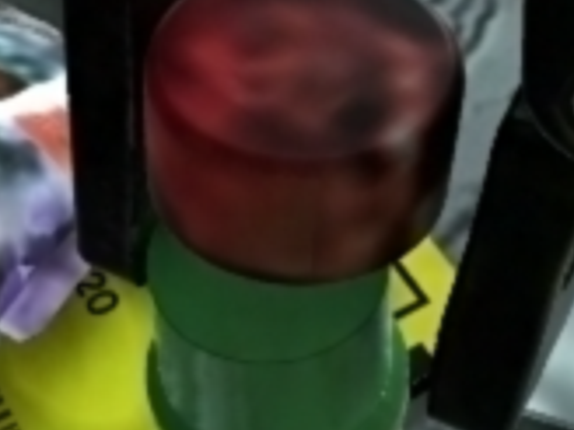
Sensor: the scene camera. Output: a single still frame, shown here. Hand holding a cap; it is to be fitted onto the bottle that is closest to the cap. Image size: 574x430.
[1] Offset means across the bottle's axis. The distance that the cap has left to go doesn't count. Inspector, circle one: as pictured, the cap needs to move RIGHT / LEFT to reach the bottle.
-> Left
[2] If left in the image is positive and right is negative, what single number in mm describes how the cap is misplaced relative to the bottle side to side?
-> -2.8 mm
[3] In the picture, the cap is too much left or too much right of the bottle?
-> Too much right
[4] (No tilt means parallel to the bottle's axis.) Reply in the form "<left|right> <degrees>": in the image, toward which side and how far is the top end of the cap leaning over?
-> right 3
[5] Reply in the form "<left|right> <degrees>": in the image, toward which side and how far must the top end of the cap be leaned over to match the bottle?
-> left 3
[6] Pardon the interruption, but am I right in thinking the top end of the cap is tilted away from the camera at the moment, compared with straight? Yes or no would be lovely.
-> Yes
